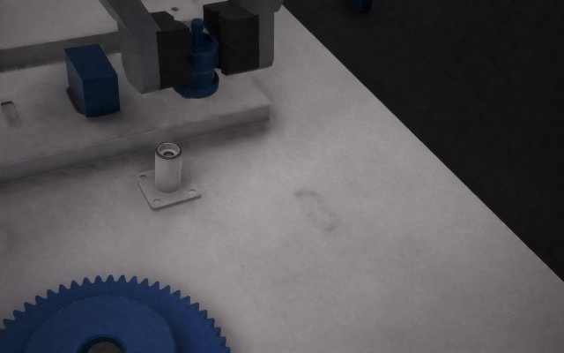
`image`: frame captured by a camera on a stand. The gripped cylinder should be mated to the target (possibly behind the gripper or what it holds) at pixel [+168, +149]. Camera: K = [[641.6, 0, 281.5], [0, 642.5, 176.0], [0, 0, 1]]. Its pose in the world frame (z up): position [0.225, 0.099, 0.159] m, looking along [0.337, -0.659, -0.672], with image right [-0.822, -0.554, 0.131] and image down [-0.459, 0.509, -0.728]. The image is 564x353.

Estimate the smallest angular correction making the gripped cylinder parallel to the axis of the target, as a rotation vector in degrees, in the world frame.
[0, 0, 0]
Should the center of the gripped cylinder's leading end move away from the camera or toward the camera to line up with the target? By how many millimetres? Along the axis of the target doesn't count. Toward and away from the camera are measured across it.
6.3 mm toward
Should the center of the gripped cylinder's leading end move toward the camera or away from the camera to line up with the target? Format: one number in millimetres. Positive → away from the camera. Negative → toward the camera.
-6.3
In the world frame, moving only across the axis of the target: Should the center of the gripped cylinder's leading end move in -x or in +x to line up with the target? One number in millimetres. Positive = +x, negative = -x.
1.8
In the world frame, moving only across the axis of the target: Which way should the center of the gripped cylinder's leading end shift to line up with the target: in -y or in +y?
+y
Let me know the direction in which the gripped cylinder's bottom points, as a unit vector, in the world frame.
[0.00, 0.00, -1.00]
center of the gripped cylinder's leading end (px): [195, 85]
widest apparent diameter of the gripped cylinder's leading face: 47 px
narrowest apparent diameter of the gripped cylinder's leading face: 27 px
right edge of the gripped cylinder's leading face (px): [218, 86]
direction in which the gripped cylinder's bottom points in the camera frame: [-0.13, 0.73, 0.67]
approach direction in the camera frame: [-0.13, 0.73, 0.67]
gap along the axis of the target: 20.8 mm
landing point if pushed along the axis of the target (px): [192, 137]
